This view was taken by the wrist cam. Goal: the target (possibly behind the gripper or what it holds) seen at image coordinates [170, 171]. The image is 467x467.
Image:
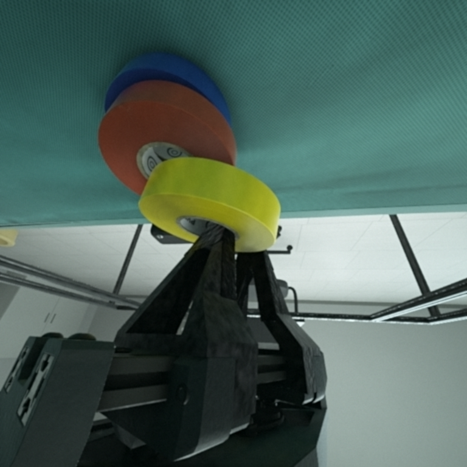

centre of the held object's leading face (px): [216, 202]
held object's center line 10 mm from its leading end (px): [211, 217]
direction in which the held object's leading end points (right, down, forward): [0.22, -0.92, 0.32]
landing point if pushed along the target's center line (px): [218, 188]

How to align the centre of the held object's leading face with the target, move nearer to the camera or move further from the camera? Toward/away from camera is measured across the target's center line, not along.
nearer

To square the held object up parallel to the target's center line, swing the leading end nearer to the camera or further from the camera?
further

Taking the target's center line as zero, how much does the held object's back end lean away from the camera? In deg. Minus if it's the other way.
13

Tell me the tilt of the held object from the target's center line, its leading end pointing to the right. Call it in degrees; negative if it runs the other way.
5
